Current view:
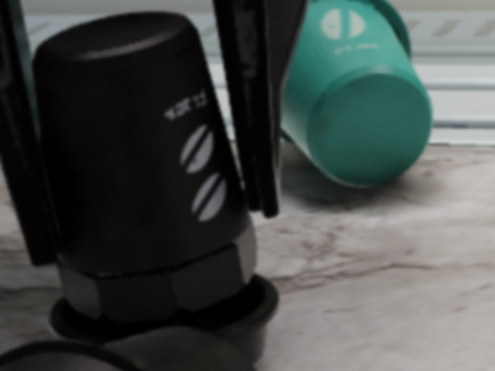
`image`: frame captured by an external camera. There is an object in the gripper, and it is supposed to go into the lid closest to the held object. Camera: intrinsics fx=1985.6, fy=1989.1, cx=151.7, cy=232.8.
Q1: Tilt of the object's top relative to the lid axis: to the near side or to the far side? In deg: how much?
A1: Near side, 1.6°
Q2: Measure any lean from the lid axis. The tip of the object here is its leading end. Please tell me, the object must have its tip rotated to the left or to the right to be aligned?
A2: To the left.
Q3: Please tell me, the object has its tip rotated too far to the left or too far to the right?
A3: Too far to the right.
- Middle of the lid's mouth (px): (163, 301)
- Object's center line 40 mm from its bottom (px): (112, 38)
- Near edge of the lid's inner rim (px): (167, 339)
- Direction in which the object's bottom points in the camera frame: [0.19, 0.92, 0.34]
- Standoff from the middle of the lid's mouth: 3.2 mm
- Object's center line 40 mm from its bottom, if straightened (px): (137, 33)
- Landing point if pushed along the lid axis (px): (165, 301)
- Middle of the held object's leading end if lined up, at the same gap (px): (161, 282)
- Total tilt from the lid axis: 5.5°
